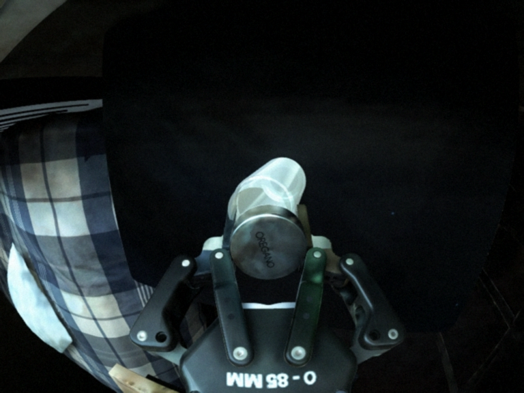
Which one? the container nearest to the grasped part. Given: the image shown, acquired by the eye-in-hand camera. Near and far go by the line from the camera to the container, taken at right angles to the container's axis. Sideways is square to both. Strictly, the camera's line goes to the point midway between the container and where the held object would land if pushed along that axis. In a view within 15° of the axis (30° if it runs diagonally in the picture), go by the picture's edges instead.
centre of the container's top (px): (256, 214)
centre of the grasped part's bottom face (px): (267, 237)
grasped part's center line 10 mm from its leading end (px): (268, 246)
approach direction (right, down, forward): [0.26, -0.31, 0.91]
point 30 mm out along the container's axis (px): (240, 236)
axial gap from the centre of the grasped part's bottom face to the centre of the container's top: 6.1 mm
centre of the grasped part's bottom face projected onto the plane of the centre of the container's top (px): (270, 233)

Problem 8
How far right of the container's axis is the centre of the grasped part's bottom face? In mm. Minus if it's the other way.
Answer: 13.2

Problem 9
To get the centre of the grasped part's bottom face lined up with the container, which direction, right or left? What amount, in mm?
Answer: left, 13.2 mm

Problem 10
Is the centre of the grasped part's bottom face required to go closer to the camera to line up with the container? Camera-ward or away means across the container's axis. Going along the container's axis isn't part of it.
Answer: yes

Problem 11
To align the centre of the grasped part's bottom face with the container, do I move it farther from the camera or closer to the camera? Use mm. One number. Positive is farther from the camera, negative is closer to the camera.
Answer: -6.3

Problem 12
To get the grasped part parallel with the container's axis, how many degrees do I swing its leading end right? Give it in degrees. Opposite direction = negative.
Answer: 15

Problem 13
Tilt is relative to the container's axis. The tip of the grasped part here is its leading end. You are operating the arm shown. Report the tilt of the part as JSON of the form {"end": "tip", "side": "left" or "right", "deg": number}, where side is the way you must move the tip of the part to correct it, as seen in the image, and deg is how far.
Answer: {"end": "tip", "side": "right", "deg": 15}
